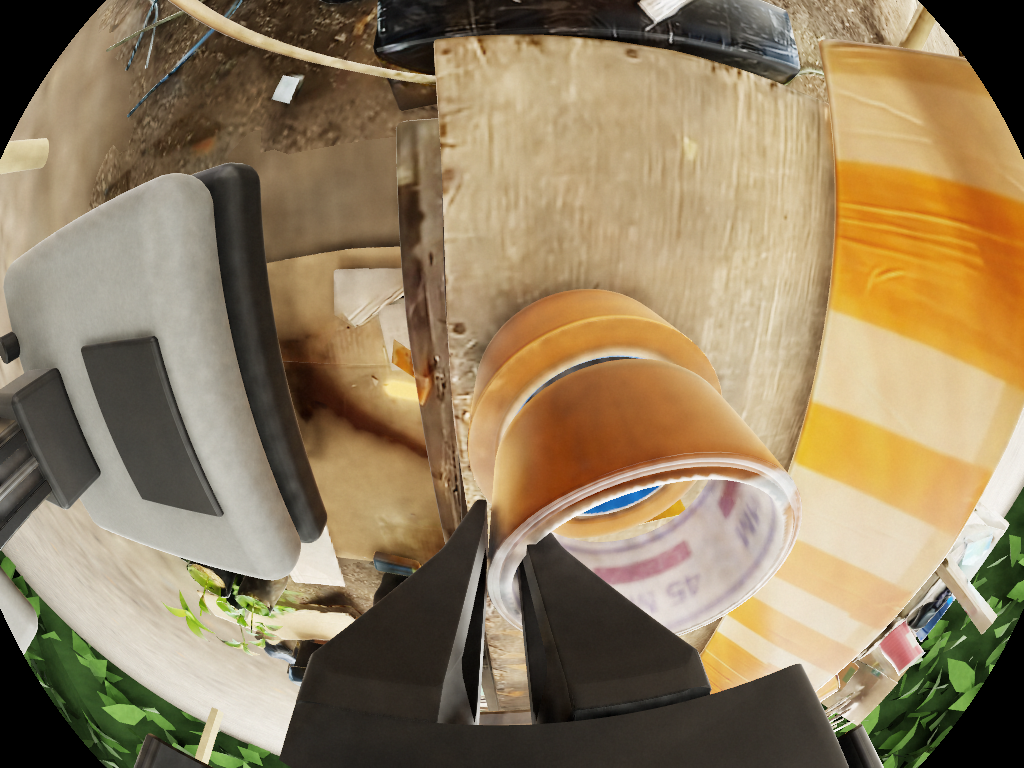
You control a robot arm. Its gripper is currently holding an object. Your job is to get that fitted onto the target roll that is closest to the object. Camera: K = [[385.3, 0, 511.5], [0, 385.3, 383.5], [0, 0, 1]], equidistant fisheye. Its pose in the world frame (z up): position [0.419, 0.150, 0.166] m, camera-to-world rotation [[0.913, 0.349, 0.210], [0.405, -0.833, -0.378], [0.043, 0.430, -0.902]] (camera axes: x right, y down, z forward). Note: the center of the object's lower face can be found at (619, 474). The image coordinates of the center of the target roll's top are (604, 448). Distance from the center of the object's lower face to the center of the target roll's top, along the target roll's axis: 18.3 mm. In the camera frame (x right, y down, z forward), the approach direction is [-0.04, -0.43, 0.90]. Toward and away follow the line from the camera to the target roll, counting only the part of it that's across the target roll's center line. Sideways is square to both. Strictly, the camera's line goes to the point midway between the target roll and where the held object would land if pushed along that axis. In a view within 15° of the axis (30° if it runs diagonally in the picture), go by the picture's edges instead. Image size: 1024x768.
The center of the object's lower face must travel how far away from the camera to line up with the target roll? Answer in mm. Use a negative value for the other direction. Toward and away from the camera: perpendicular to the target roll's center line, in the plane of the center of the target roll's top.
1.1

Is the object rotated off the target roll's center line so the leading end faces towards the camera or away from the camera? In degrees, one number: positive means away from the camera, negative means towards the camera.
0

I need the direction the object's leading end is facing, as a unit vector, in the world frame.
[0.06, 0.07, -1.00]

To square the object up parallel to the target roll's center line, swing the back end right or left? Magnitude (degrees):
5° right

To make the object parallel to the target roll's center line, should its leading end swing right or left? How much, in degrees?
5° left

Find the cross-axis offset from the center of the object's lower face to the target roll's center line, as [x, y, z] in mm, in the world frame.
[0.0, -1.7, 0.0]

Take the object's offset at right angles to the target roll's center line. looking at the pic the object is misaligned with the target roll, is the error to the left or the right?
to the right

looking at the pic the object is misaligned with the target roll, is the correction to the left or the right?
to the left

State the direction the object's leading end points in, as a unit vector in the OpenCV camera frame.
[0.04, -0.47, 0.88]

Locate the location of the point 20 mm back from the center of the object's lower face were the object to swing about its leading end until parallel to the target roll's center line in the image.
(635, 513)

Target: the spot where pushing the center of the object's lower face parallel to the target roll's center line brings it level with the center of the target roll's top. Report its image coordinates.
(606, 444)
